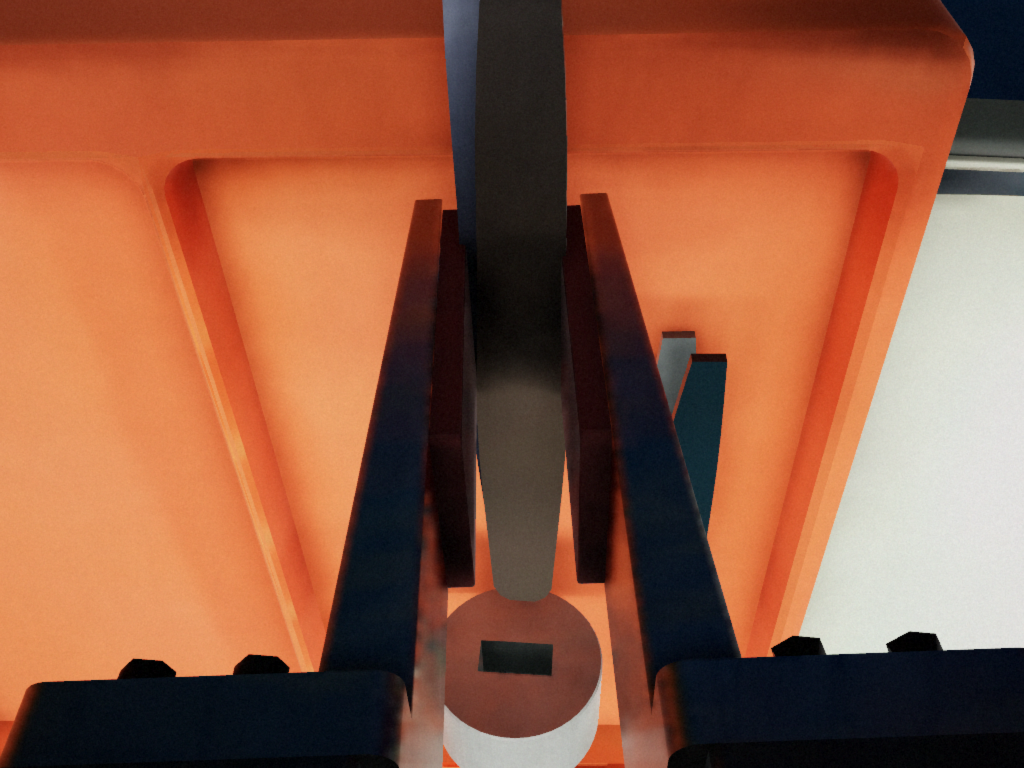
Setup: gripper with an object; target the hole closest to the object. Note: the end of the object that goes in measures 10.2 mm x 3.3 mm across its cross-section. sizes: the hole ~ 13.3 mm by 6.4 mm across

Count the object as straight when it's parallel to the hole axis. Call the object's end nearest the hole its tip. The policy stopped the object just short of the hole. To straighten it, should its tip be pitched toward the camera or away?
Its tip should be pitched toward the camera.
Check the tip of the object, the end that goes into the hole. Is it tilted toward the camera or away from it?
Away from it
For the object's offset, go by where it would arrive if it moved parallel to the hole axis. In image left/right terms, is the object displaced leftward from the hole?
No
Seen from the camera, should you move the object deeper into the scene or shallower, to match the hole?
Shallower
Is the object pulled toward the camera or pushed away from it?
pushed
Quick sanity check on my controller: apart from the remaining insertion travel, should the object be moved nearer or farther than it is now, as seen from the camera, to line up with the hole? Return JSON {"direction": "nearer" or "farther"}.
{"direction": "nearer"}
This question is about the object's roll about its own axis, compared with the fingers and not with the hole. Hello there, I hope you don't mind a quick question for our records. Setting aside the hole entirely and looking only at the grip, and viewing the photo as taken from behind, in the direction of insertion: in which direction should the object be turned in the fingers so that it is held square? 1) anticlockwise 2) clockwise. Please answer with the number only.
1
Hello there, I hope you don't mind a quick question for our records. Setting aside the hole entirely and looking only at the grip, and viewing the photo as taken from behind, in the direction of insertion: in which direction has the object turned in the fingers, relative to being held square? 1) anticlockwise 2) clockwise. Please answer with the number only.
2
